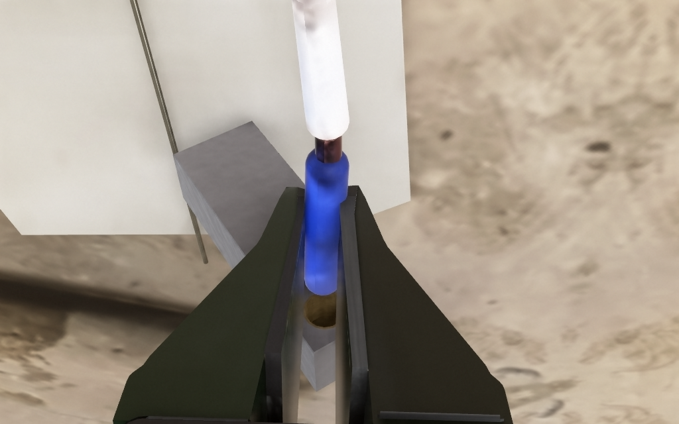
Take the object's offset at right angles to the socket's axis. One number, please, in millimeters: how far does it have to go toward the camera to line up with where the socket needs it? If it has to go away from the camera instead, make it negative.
+5 mm
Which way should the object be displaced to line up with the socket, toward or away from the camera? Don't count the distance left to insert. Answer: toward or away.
toward
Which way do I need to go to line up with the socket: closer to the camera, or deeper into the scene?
Closer to the camera.
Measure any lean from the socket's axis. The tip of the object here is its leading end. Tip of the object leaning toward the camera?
No
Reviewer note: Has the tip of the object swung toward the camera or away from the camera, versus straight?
The tip has swung 2° away from the camera.
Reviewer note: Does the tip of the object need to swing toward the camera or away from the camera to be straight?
The tip needs to swing 2° toward the camera.
